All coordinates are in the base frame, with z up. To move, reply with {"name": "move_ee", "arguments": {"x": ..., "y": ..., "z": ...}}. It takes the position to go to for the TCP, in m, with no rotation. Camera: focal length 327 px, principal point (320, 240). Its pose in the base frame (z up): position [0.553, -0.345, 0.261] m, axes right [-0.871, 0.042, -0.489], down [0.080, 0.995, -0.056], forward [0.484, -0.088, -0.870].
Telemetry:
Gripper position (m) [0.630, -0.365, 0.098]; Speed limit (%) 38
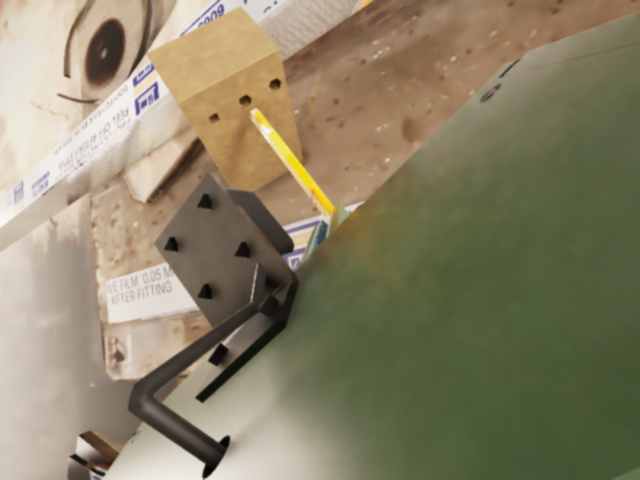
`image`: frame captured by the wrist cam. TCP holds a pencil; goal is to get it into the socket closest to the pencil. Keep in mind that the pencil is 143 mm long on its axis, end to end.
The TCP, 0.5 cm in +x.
{"name": "move_ee", "arguments": {"x": 0.635, "y": -0.365, "z": 0.098}}

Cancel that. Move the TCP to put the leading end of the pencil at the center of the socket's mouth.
{"name": "move_ee", "arguments": {"x": 0.634, "y": -0.373, "z": 0.102}}
